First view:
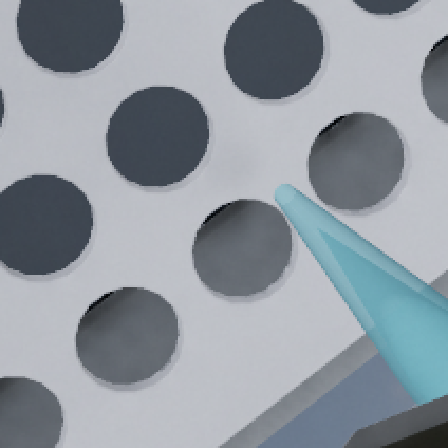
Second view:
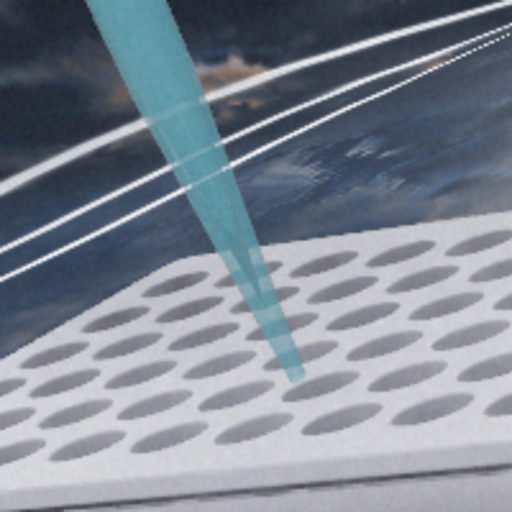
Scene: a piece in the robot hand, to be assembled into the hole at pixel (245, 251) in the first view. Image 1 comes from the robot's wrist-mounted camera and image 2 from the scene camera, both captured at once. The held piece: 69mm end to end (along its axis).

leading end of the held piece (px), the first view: (284, 193)
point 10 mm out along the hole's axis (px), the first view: (272, 283)
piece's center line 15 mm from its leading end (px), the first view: (356, 267)
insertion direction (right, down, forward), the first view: [-0.28, -0.16, 0.95]
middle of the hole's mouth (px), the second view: (253, 427)
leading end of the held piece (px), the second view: (298, 378)
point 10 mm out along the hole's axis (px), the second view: (220, 326)
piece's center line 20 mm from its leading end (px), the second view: (213, 190)
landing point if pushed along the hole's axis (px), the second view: (309, 412)
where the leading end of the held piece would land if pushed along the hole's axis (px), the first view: (275, 184)

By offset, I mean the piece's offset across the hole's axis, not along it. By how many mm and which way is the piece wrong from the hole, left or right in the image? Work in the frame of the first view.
2 mm right

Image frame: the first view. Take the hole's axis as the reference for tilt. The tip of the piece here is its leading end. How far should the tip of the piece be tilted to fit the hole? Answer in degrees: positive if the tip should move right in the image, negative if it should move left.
+7.2°

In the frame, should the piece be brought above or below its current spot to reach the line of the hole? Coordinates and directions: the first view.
Below

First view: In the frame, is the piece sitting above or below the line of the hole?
Above

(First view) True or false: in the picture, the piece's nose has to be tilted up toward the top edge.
False

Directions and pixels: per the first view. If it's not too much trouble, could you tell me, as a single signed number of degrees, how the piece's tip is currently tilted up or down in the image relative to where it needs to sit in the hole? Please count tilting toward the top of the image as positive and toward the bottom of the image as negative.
+7.9°

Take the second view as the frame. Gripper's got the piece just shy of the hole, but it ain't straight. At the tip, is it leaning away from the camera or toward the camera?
Away

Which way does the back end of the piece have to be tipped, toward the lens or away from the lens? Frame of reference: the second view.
Away from the lens
